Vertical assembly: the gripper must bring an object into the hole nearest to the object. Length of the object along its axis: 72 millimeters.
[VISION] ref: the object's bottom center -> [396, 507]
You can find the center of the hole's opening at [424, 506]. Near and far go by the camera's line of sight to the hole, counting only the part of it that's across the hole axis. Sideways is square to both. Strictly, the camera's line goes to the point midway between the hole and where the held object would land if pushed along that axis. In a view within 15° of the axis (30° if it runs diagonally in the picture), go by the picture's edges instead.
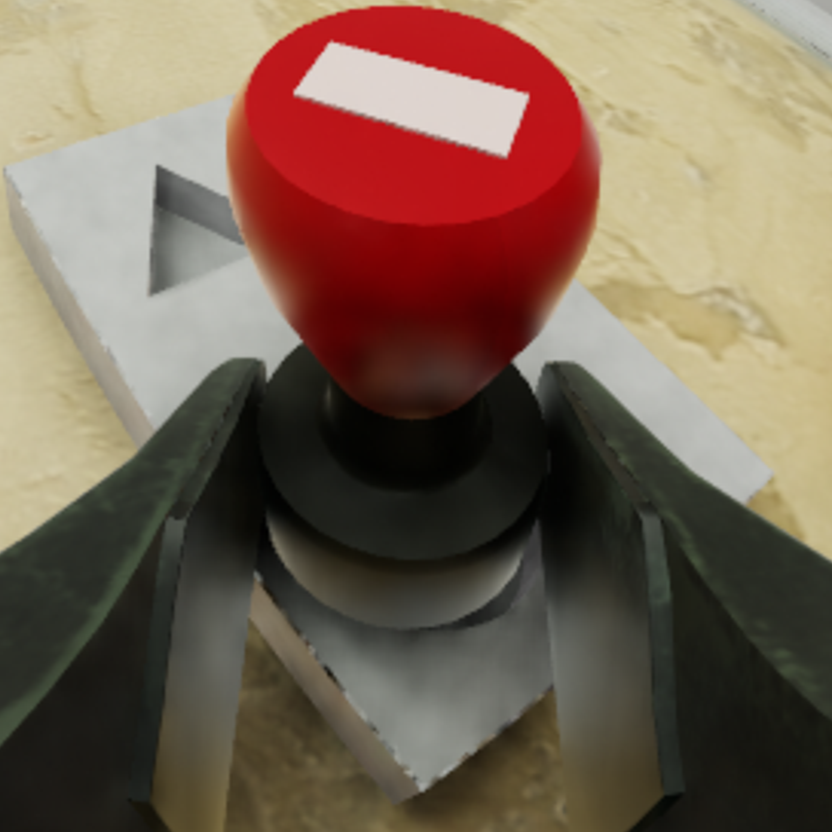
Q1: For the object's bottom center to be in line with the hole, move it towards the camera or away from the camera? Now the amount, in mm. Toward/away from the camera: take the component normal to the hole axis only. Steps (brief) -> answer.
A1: Bottom at [396, 507], hole at [424, 506]
Gap along the axis ≈ 4.9 mm
Pushed straight in, it lands at [389, 520]
Its miss has a component of 28.3 px towards the camera
Scale that way ≈ 5.84 px/mm
Offset = 28.3 / 5.84 = 4.8 mm
=> Away, 4.8 mm
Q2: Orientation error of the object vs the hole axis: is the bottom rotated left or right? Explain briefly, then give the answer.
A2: Bottom at [396, 507]
50 mm back along its center line: [394, 277]
If it were straight, that would be at [498, 292]
The difference has a component of 99.2 px left
At about 10.03 px/mm, that's 99.2 / 10.03 = 9.9 mm
Its top leans asin(9.9 / 50) = 11° that way, so its bottom points right
=> Right
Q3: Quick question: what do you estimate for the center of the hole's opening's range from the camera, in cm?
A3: 13.6 cm
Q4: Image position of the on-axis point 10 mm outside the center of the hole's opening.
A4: [440, 477]
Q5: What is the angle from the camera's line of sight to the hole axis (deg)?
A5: 29°
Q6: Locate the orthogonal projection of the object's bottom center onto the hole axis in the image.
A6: [431, 492]
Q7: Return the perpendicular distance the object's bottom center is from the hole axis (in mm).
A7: 6.0 mm
